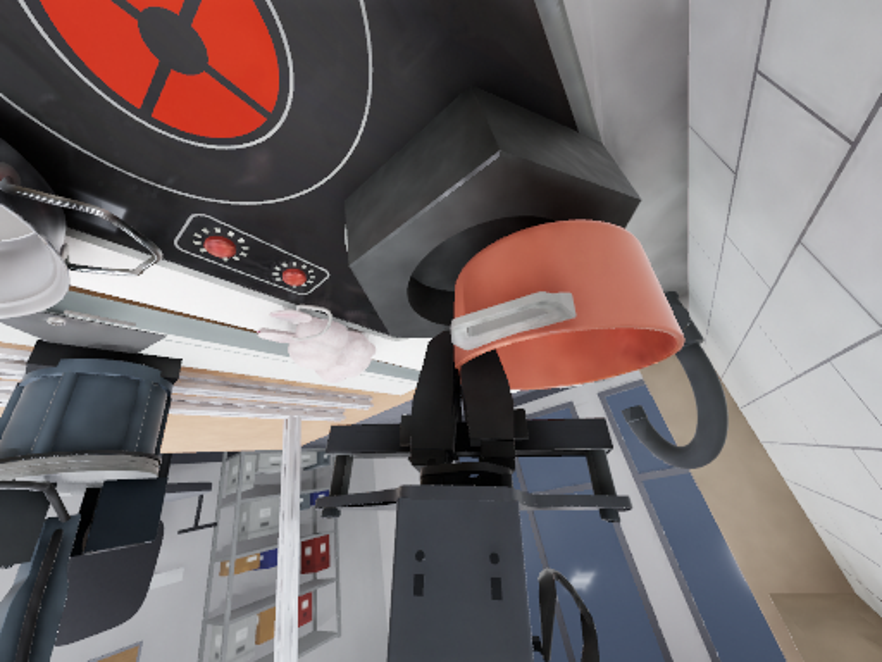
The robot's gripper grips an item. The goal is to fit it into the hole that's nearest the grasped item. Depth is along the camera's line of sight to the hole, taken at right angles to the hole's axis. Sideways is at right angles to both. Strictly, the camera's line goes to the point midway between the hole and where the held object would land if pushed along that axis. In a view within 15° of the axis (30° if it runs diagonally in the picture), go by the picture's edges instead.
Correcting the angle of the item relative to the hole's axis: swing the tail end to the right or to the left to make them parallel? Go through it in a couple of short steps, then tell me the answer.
Leading end at (540, 276)
30 mm back along its center line: (552, 337)
If it were straight, that would be at (564, 334)
The difference has a component of 12.0 px to the left
At about 2.54 px/mm, that's 12.0 / 2.54 = 4.7 mm
Its tail end leans asin(4.7 / 30) = 9° that way, so its leading end points to the right
Final answer: right

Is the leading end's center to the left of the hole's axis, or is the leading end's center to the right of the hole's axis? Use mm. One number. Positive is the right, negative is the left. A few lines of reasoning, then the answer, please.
Leading end at (540, 276), hole at (491, 283)
Gap along the axis ≈ 6.8 mm
Pushed straight in, it lands at (535, 265)
Its miss has a component of 47.8 px to the right
Scale that way ≈ 2.17 px/mm
Offset = 47.8 / 2.17 = 22.0 mm
Final answer: 22.0

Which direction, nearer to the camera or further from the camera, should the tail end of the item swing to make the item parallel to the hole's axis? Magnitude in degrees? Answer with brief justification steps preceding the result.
If it were straight, the item would be seen about 59° from end-on
It's seen about 60° from end-on
Its tail end leans 60 - 59 = 1° further from the camera, so its leading end points nearer to the camera
Final answer: 1° nearer
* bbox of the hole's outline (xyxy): [407, 215, 578, 326]
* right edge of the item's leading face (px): (634, 253)
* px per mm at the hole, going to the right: 2.1
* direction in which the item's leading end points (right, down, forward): [-0.05, -0.92, 0.38]
